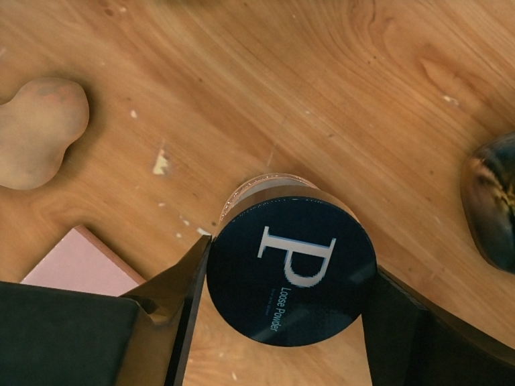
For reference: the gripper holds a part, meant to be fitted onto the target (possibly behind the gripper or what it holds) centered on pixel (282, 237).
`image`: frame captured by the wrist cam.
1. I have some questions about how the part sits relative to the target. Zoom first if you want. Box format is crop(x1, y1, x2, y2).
crop(120, 120, 380, 380)
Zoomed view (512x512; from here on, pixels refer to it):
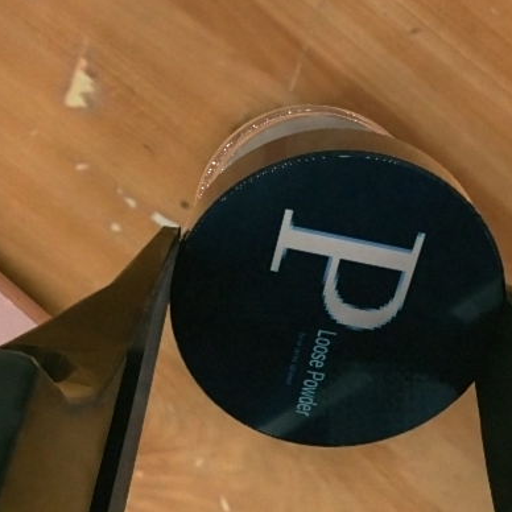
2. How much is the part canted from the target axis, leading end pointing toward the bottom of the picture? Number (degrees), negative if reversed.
-15
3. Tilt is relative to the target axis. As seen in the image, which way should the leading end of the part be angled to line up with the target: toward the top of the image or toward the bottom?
bottom
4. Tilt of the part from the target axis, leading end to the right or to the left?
Right
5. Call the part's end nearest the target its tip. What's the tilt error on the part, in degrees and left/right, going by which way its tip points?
5° right
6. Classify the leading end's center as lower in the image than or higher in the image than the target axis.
Lower
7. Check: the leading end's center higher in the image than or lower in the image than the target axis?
Lower
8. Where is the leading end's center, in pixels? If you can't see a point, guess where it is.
(331,275)
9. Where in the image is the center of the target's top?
(320,231)
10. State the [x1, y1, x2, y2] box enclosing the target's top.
[203, 115, 433, 346]
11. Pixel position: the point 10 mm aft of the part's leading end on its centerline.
(336,300)
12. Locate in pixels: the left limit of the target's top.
(200,233)
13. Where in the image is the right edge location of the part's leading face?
(485,278)
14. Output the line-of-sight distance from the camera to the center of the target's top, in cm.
18.8 cm
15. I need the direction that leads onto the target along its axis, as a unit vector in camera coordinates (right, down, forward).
[-0.11, -0.06, 0.99]
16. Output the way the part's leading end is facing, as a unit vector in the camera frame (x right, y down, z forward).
[-0.01, -0.32, 0.95]
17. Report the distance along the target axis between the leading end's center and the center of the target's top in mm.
Hard to tell from nearly end-on: about 13 to 33 mm. A look from the side would help.
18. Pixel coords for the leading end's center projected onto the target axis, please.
(343,254)
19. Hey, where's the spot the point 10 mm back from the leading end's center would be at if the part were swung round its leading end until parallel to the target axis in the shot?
(341,287)
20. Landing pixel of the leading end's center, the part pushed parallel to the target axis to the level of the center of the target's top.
(310,248)
